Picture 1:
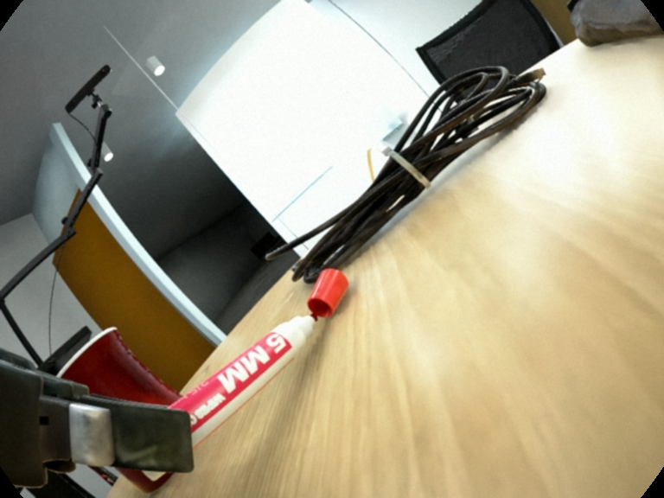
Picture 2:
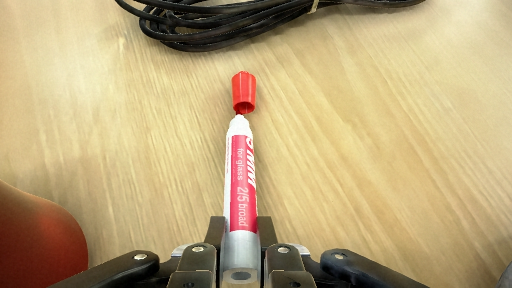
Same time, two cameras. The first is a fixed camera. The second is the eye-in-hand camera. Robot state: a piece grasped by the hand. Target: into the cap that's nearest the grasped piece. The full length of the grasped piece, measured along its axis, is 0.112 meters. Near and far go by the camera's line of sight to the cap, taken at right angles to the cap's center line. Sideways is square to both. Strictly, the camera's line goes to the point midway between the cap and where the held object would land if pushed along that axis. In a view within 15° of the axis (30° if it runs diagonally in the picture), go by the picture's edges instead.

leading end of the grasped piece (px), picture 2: [238, 111]
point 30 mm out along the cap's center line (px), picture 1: [295, 351]
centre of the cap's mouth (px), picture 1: [319, 308]
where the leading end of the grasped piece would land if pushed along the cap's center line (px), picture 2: [238, 109]

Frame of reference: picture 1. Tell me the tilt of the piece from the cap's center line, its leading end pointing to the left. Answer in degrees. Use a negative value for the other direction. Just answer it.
-14

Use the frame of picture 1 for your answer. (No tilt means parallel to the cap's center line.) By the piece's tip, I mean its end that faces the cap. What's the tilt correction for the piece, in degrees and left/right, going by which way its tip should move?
14° left
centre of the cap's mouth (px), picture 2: [244, 107]
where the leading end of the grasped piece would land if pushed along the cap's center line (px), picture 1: [317, 312]
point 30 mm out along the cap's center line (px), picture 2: [244, 146]
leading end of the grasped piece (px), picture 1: [315, 314]
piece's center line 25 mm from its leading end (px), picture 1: [286, 339]

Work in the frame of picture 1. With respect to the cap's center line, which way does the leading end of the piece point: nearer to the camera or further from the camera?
further

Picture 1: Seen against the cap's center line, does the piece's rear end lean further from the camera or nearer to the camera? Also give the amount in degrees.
6° nearer

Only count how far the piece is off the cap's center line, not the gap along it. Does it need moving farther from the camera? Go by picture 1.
No.

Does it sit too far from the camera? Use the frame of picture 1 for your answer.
Yes.

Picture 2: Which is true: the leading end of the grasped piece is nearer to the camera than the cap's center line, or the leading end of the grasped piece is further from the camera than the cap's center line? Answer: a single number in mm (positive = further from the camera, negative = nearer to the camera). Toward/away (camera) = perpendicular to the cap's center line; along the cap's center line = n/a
2
